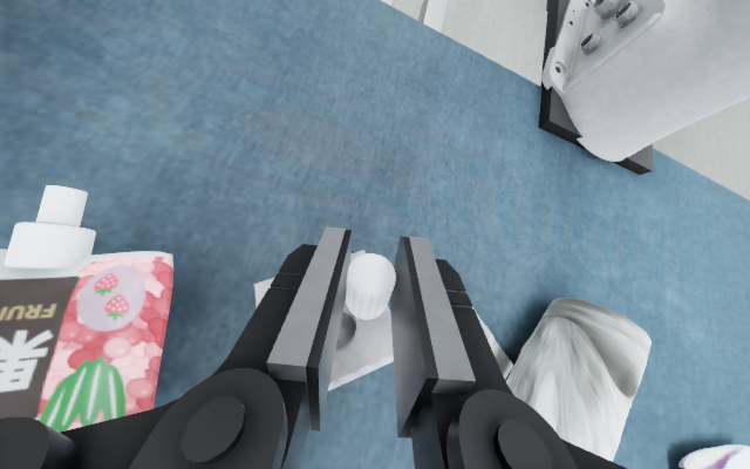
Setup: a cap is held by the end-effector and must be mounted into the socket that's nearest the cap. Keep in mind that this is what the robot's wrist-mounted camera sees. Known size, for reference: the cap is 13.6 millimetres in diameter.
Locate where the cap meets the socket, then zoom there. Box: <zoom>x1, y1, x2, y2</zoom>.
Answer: <zoom>280, 250, 440, 410</zoom>
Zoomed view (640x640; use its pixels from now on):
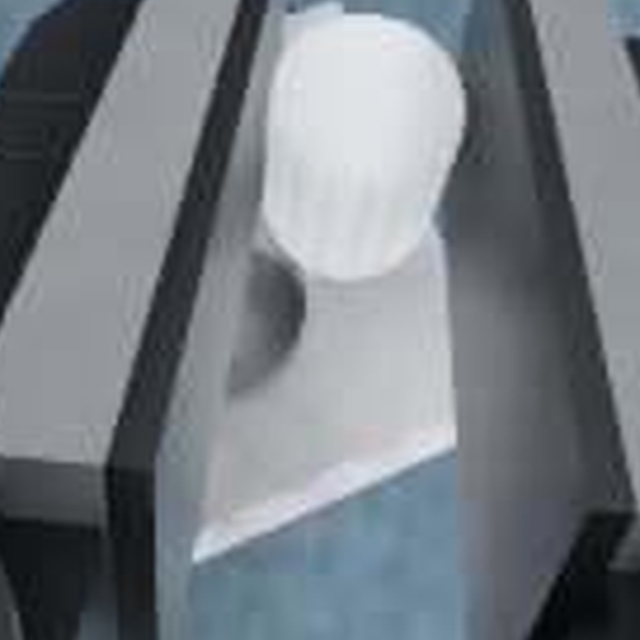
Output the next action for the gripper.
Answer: Swing the cap's rear end 4° left and 6° down in the image, pivoting on its leading end. Move the cap 12.9 mm left and 2.3 mm down in the image. Then guide it straight in.
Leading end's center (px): [346, 202]
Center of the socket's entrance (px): [216, 302]
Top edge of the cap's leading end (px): [347, 129]
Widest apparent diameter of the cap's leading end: 165 px
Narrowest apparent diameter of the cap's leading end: 154 px
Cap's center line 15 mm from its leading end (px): [364, 111]
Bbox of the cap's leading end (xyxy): [263, 130, 427, 284]
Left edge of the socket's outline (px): [124, 301]
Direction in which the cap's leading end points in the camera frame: [-0.11, 0.65, 0.75]
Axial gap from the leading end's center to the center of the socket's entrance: 24.3 mm
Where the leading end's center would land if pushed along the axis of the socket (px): [343, 281]
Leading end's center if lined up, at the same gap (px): [184, 228]
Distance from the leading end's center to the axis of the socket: 13.1 mm
